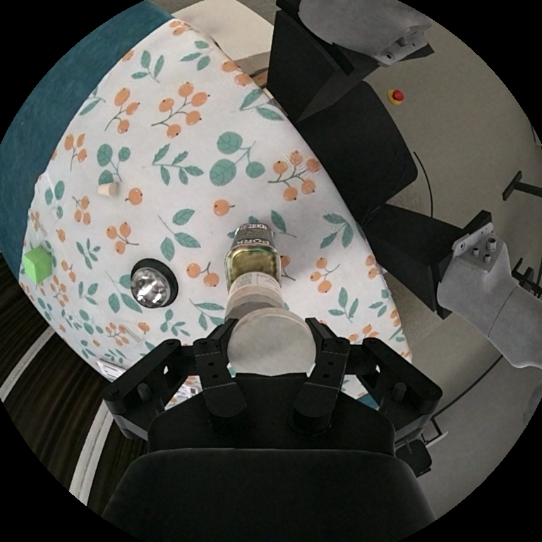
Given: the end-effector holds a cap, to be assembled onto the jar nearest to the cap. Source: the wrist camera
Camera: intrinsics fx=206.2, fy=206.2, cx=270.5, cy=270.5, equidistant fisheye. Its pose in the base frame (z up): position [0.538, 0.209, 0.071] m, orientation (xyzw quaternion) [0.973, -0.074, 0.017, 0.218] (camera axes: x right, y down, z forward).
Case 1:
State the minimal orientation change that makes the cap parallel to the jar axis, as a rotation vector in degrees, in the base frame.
[16, 2, 0]
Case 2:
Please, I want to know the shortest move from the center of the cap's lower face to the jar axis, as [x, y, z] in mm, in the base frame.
[-10.8, -0.9, 0.0]
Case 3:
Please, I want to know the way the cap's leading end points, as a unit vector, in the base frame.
[0.04, -0.27, -0.96]
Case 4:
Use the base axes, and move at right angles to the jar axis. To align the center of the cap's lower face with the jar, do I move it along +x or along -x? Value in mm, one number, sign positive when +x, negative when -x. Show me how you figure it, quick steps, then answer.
Move right ≈ -10.6 mm, along [0.99, -0.12, 0.00]
Move to the far side ≈ 2.2 mm, along [-0.12, -0.99, 0.00]
x: -10.6 × 0.99 + 2.2 × -0.12 = -10.8 mm
Answer: -10.8
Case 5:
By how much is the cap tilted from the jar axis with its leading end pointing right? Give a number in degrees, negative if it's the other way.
4
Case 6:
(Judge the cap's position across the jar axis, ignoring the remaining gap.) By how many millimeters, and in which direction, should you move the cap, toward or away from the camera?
2.2 mm away from the camera
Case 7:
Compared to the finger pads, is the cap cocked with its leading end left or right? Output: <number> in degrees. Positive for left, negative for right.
0
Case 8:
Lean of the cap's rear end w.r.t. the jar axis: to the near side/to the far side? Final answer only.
Near side
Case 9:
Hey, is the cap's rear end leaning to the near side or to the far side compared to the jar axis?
Near side
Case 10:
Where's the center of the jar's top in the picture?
(255, 328)
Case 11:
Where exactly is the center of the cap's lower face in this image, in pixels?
(271, 345)
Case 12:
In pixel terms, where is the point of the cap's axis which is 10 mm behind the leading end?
(271, 354)
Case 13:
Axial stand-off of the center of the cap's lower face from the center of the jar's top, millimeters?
21.7 mm
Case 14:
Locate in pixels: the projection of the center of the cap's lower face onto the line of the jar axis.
(256, 348)
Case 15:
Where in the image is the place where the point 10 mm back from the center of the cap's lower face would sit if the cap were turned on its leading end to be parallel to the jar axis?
(272, 357)
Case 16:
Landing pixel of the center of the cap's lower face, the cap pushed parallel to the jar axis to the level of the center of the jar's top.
(269, 325)
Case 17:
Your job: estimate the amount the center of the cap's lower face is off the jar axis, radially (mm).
10.8 mm
